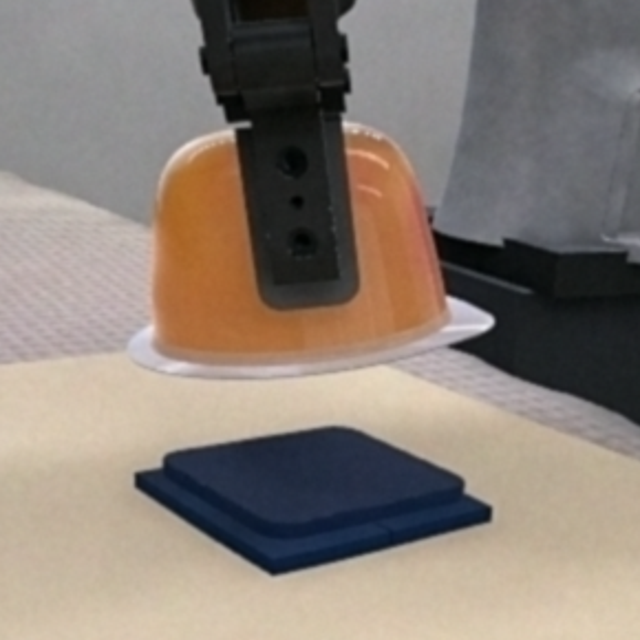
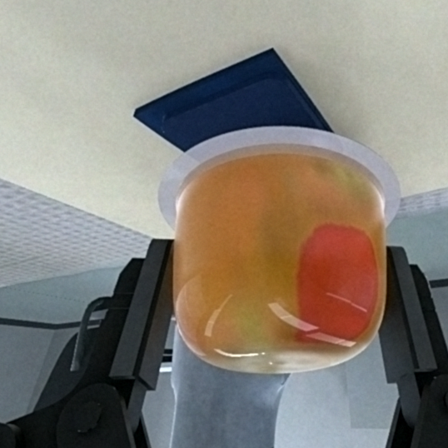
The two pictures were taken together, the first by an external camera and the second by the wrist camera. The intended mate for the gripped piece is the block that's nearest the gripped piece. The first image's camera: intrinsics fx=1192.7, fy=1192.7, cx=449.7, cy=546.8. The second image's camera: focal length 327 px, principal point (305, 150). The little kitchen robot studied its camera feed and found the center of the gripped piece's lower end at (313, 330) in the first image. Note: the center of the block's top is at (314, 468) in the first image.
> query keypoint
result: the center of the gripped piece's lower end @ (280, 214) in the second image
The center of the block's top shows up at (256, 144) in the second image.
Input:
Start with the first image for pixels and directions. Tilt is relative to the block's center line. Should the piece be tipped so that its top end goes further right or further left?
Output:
right

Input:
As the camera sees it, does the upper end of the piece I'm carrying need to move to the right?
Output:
Yes

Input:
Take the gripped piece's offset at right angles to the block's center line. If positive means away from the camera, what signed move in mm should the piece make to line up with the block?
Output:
-10.6 mm

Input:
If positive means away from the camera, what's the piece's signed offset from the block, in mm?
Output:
+10.6 mm

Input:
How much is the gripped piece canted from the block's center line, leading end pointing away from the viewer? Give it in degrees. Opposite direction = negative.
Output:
1
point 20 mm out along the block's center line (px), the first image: (316, 391)
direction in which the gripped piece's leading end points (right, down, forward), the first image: [0.07, 0.91, 0.41]
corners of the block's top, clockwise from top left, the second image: (151, 126), (278, 73), (343, 159), (242, 189)
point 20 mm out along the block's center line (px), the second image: (253, 185)
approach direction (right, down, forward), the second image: [-0.04, -0.82, 0.57]
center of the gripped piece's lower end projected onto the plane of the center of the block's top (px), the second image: (280, 144)
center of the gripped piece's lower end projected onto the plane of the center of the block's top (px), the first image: (309, 454)
